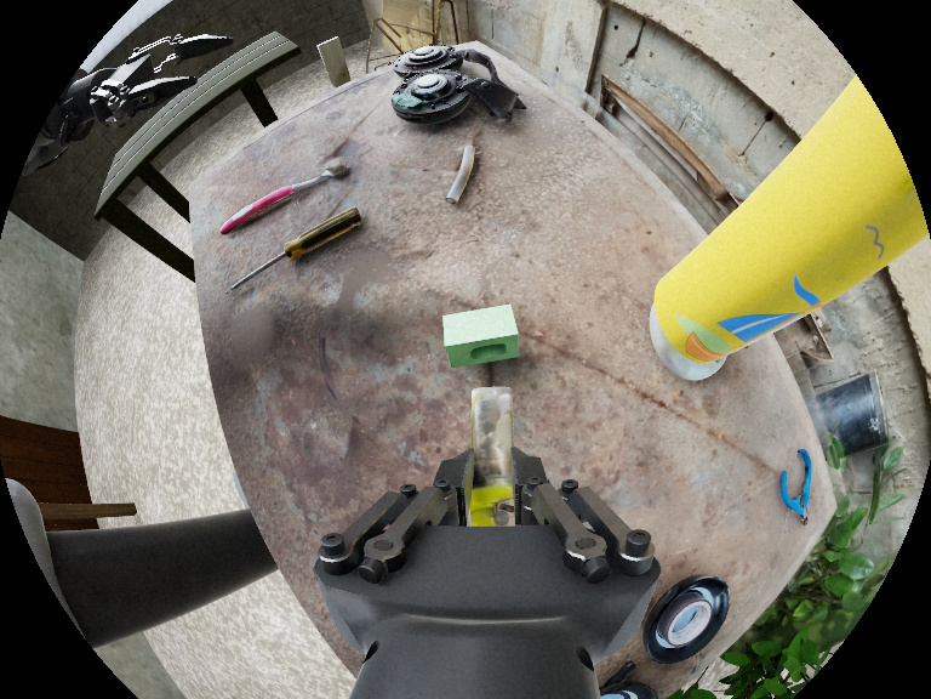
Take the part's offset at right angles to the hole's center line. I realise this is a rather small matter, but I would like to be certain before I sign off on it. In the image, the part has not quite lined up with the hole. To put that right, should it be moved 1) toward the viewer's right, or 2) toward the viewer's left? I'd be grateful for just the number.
1
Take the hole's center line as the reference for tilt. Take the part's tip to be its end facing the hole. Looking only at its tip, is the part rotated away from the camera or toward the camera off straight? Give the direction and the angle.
Toward the camera, 3°
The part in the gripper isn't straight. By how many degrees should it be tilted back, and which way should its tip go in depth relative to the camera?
3°, tip away from the camera
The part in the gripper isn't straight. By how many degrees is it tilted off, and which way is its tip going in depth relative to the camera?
3°, tip toward the camera
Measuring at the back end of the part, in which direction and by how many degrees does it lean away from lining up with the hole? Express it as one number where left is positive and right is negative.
+6°
